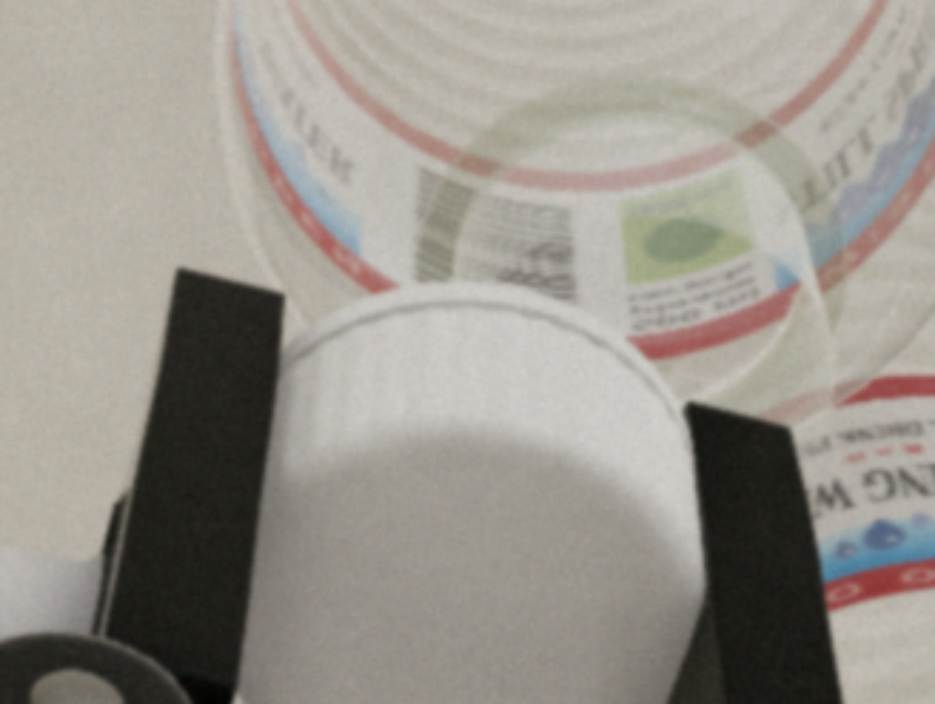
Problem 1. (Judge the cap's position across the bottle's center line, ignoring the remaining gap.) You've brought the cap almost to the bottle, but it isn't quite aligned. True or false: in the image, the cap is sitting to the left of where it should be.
True
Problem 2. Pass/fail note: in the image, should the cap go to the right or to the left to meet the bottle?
To the right
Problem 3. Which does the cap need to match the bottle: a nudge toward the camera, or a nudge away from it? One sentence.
It needs a nudge toward the camera.
